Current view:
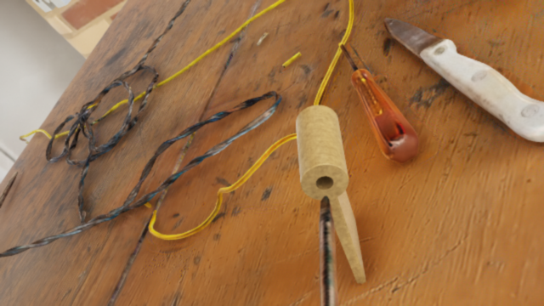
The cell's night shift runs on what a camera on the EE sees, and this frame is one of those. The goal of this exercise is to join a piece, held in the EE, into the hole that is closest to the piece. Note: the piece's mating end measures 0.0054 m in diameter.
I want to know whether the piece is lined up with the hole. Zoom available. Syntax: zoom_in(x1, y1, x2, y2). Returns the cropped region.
zoom_in(280, 150, 380, 250)
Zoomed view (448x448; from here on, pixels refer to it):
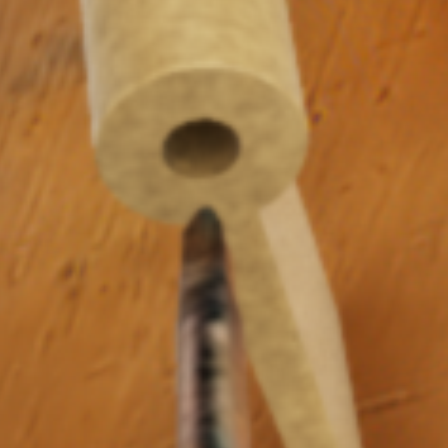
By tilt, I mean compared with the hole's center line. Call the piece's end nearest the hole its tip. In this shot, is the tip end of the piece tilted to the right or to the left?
It's tilted to the right.
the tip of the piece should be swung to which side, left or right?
left
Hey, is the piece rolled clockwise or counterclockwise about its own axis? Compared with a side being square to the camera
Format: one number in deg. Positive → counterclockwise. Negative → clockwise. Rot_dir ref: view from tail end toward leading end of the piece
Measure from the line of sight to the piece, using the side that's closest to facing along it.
13.9
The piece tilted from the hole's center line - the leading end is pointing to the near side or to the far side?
far side
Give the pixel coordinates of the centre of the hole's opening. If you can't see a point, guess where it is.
(201, 148)
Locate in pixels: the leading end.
(206, 210)
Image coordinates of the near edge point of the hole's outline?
(197, 119)
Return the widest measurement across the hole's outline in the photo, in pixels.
80 px
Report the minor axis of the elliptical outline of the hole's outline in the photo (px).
59 px
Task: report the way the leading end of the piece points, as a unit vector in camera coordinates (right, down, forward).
[0.06, -0.49, 0.87]
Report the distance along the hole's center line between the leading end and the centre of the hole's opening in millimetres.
7.9 mm
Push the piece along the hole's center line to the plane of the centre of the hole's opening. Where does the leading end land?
(198, 148)
